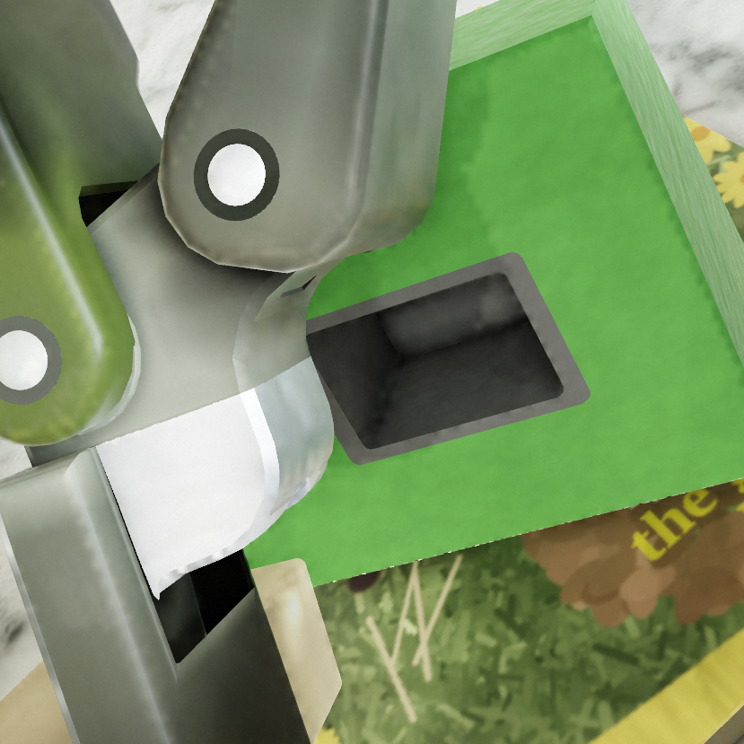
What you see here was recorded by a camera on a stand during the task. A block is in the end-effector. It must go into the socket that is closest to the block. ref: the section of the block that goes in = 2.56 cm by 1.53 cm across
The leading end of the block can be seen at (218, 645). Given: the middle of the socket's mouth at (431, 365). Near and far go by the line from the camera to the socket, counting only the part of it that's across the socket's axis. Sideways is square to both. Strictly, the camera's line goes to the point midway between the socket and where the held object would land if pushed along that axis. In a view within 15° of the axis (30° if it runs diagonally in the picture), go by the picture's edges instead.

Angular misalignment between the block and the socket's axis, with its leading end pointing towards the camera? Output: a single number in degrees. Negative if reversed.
-21

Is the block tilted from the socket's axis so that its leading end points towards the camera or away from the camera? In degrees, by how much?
21° away

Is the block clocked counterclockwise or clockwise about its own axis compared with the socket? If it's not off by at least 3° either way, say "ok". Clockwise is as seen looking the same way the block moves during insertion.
clockwise

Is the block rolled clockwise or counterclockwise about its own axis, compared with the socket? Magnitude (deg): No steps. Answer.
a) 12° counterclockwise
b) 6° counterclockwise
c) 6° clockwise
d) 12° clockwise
c

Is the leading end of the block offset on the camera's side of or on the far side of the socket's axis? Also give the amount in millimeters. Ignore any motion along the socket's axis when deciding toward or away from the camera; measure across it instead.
20.2 mm to the far side

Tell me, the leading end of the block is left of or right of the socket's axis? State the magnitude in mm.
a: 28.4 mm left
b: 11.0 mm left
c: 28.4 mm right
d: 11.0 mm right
b

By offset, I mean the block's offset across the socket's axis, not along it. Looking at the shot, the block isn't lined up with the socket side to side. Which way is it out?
Left

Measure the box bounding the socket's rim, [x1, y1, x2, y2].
[298, 269, 567, 452]

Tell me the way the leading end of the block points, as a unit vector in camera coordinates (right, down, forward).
[0.10, -0.07, 0.99]

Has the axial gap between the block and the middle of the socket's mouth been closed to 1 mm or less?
no

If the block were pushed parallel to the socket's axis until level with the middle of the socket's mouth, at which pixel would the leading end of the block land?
(308, 447)

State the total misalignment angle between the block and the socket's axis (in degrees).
22
